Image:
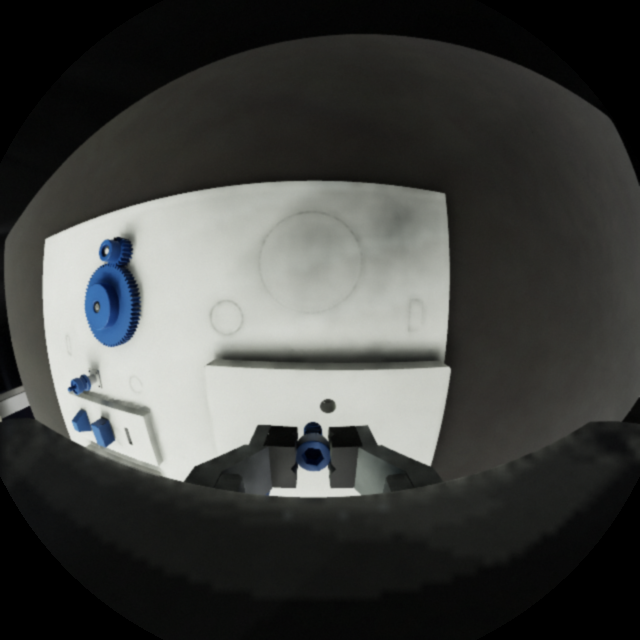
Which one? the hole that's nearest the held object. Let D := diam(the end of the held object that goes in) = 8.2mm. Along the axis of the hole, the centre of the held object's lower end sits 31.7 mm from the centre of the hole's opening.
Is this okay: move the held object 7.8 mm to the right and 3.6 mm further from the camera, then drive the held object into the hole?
No. Tilt the held object's back end 12° further from the camera, pivoting on its leading end. Then make that move, and slide it straight in.
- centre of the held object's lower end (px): [312, 429]
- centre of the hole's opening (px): [328, 406]
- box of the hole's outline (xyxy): [320, 399, 335, 413]
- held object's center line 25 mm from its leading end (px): [312, 453]
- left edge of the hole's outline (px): [320, 406]
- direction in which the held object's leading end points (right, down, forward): [-0.02, 0.09, 1.00]
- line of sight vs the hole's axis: 27°
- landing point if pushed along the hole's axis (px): [314, 400]
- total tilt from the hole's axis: 12°
